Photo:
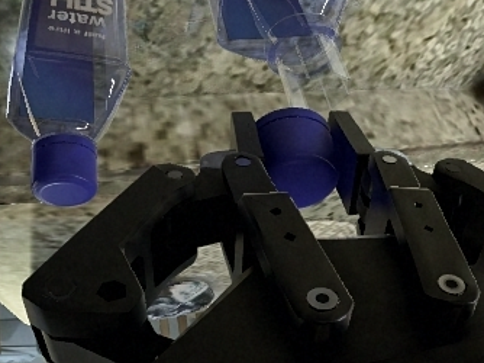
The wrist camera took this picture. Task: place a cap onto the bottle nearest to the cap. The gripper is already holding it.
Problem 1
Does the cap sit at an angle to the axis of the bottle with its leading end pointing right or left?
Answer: Right
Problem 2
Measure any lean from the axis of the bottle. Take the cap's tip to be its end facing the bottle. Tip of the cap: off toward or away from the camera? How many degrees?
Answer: Away, 14°
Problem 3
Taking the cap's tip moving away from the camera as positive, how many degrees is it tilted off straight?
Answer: 14°
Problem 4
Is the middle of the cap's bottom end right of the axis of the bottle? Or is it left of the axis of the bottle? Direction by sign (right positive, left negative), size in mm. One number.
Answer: -17
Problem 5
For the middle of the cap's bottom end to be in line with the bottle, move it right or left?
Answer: Right
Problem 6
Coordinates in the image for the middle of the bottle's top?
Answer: (320, 94)
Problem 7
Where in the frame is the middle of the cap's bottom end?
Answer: (288, 138)
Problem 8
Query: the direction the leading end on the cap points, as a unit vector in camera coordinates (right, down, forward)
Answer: [-0.02, -0.70, 0.72]
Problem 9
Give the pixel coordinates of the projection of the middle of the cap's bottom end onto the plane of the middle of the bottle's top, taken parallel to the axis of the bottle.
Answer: (279, 108)
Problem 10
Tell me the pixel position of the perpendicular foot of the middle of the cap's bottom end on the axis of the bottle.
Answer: (331, 124)
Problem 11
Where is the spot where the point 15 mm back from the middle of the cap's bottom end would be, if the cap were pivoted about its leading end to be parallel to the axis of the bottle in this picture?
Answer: (298, 174)
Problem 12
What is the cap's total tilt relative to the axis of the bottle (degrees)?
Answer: 15
